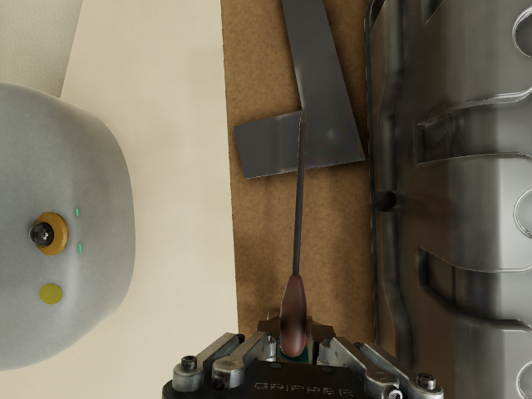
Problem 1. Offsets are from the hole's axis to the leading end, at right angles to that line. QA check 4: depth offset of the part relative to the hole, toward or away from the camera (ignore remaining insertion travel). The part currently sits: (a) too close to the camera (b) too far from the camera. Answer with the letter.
a
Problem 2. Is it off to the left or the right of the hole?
left
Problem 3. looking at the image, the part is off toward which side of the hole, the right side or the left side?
the left side
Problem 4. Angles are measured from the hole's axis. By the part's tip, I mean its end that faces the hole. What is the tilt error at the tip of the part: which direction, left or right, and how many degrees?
Right, 5°
